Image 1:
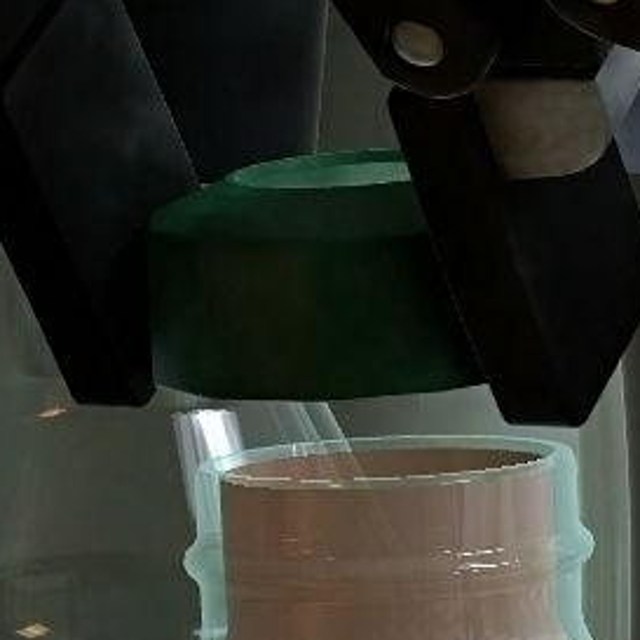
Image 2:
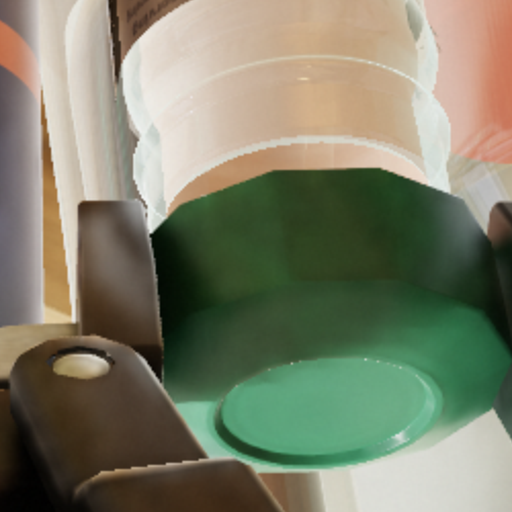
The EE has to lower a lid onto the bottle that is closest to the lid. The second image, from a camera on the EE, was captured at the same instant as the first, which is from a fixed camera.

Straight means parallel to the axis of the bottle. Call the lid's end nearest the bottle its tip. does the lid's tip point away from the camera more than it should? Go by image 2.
yes

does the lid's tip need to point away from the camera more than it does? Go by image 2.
no

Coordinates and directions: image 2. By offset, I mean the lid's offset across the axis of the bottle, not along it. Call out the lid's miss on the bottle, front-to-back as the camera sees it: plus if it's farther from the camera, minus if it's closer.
-2.0 mm

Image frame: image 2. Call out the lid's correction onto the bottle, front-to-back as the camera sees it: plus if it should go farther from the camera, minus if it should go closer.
+2.0 mm

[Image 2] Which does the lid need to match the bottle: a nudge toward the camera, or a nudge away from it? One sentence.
It needs a nudge away from the camera.
